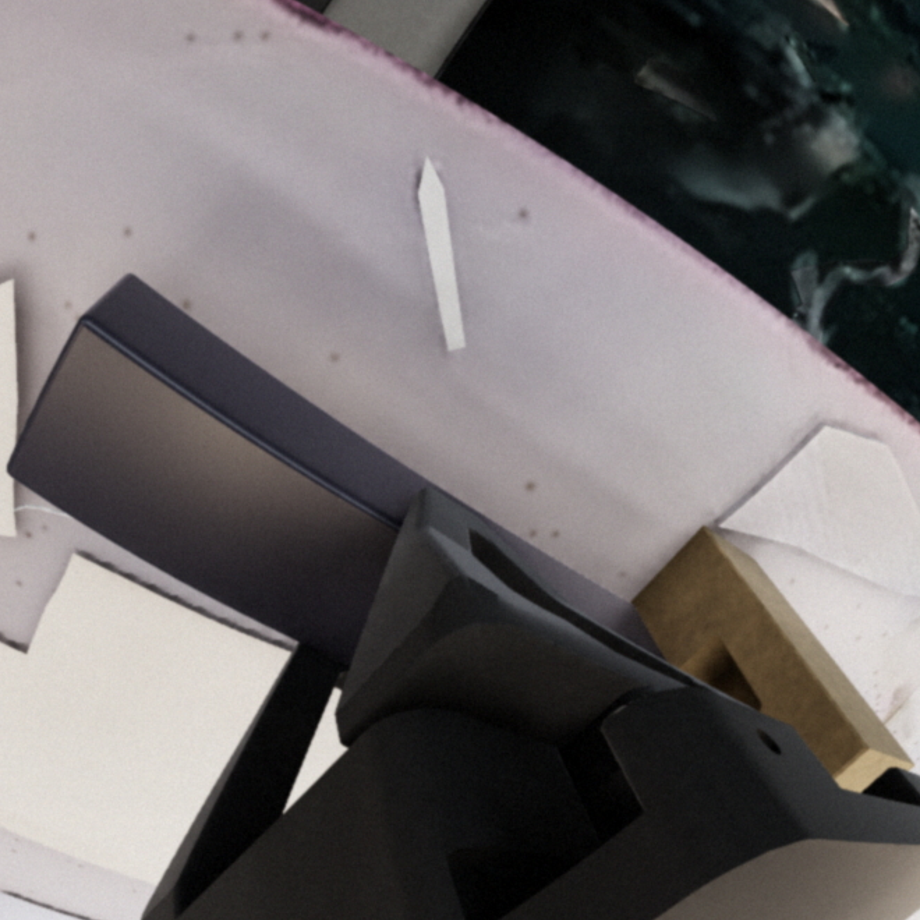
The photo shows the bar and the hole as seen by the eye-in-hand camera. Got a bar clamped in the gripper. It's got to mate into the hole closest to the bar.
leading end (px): [608, 678]
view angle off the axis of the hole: 42 degrees
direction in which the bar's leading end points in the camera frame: [0.65, 0.54, 0.53]
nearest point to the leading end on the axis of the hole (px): [655, 700]
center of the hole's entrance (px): [689, 713]

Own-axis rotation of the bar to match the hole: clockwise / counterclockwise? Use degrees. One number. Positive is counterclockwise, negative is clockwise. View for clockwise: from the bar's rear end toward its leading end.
-1
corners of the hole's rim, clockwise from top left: [626, 717], [716, 632], [763, 707], [660, 795]

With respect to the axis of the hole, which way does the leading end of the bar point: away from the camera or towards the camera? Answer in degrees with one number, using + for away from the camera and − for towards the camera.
5

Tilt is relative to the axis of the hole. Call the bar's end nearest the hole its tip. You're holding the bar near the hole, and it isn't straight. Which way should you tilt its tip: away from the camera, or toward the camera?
toward

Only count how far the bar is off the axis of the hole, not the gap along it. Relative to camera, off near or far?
Far

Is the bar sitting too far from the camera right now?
Yes

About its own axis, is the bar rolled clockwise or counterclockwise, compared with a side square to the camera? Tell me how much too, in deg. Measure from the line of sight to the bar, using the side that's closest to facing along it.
clockwise, 31 degrees
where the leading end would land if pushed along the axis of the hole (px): [642, 692]

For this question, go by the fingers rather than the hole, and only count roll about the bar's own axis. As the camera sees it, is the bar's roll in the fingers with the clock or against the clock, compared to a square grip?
with the clock
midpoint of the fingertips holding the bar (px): [390, 569]
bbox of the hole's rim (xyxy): [626, 632, 763, 795]
